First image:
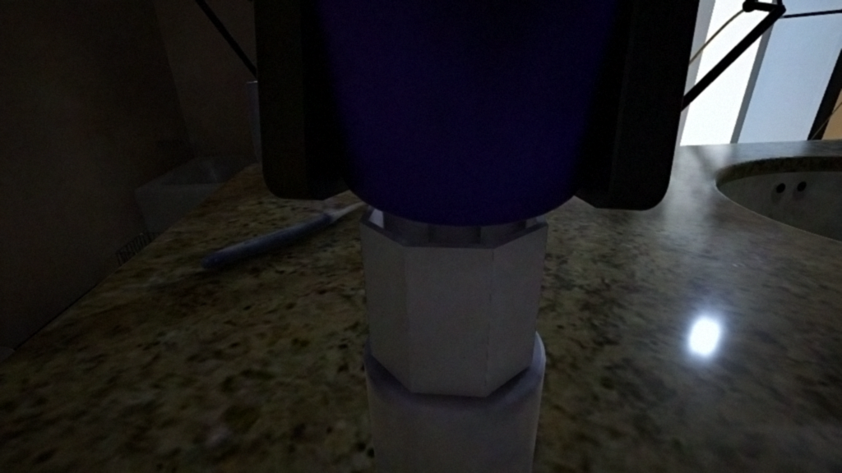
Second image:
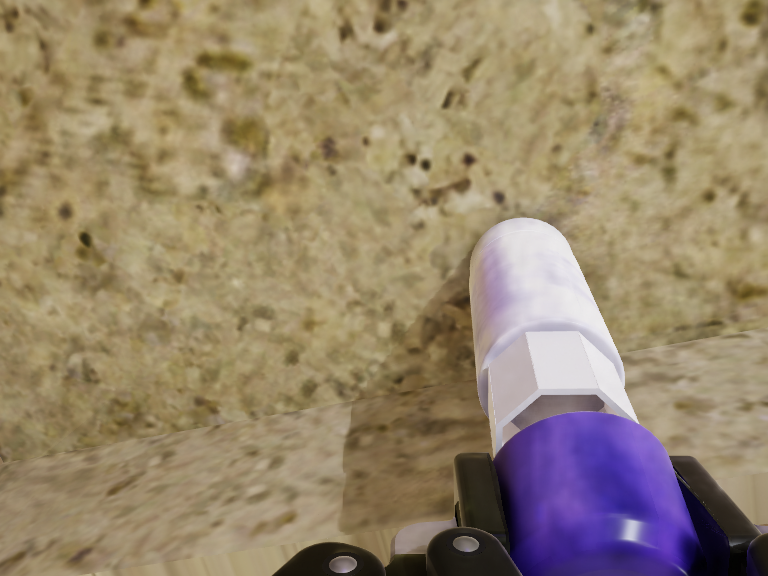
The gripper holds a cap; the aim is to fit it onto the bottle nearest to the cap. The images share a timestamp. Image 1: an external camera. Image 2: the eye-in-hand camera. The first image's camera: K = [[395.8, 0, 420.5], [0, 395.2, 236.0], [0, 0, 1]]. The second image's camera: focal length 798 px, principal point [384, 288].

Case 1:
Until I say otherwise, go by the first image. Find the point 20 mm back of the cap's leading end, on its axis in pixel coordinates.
[466, 27]

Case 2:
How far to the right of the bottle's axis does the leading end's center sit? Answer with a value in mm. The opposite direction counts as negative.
0.9

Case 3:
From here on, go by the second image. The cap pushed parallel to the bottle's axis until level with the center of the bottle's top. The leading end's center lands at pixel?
[571, 455]

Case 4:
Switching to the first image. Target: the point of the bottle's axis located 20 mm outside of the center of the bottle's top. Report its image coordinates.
[454, 81]

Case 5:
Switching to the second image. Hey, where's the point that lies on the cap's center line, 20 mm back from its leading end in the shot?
[595, 557]

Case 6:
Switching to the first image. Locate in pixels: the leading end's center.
[459, 170]

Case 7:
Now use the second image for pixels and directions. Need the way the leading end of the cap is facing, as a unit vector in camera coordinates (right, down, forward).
[0.03, -0.53, 0.85]

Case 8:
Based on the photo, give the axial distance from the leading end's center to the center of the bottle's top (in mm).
7.1 mm

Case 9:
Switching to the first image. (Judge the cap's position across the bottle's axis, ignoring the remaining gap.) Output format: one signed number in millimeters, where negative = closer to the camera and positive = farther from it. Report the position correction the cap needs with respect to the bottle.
1.6

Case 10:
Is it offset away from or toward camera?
Toward

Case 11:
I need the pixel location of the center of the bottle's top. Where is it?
[453, 208]

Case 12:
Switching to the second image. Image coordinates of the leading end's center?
[576, 475]

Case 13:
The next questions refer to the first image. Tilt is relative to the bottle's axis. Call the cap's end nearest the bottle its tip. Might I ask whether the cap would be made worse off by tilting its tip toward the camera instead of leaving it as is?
No

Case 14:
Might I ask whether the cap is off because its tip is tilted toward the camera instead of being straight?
No

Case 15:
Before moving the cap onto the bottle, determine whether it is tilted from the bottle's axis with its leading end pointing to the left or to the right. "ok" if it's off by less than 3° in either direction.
ok

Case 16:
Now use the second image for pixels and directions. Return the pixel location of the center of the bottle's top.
[567, 449]

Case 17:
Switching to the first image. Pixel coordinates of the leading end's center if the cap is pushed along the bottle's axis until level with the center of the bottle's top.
[458, 212]

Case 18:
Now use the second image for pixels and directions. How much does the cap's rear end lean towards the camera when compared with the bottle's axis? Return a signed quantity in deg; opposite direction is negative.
-10

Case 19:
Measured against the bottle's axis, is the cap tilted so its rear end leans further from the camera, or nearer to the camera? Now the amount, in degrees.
further, 10°
